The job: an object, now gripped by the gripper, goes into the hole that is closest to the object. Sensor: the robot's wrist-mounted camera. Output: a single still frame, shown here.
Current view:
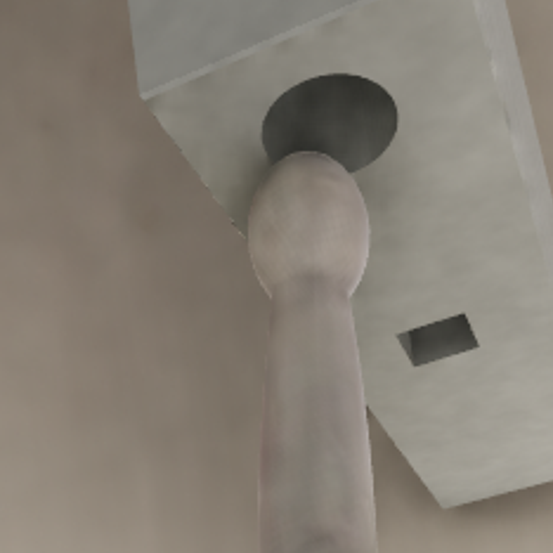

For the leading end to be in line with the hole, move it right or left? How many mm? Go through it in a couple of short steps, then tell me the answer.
Leading end at [307, 162], hole at [329, 129]
Gap along the axis ≈ 0.5 mm
Pushed straight in, it lands at [306, 157]
Its miss has a component of 27.1 px left
Scale that way ≈ 8.33 px/mm
Offset = 27.1 / 8.33 = 3.3 mm
Answer: 3.3 mm right
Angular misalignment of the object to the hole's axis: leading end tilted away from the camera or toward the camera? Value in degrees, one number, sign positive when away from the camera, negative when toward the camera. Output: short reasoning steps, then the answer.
If it were straight, the object would be seen about 52° from end-on
It's seen about 54° from end-on
Its back end leans 54 - 52 = 2° away from the camera, so its leading end points toward the camera
Answer: -2
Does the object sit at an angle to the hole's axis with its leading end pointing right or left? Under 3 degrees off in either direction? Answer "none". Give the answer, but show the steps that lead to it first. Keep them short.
Leading end at [307, 162]
30 mm back along its center line: [312, 398]
If it were straight, that would be at [339, 391]
The difference has a component of 27.6 px left
At about 8.39 px/mm, that's 27.6 / 8.39 = 3.3 mm
Its back end leans asin(3.3 / 30) = 6° that way, so its leading end points right
Answer: Right
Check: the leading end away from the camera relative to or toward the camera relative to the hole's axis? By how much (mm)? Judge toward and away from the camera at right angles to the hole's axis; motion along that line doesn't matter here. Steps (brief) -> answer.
Leading end at [307, 162], hole at [329, 129]
Gap along the axis ≈ 0.5 mm
Pushed straight in, it lands at [306, 157]
Its miss has a component of 23.6 px away from the camera
Scale that way ≈ 6.08 px/mm
Offset = 23.6 / 6.08 = 3.9 mm
Answer: 3.9 mm away
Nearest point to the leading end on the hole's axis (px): [330, 133]
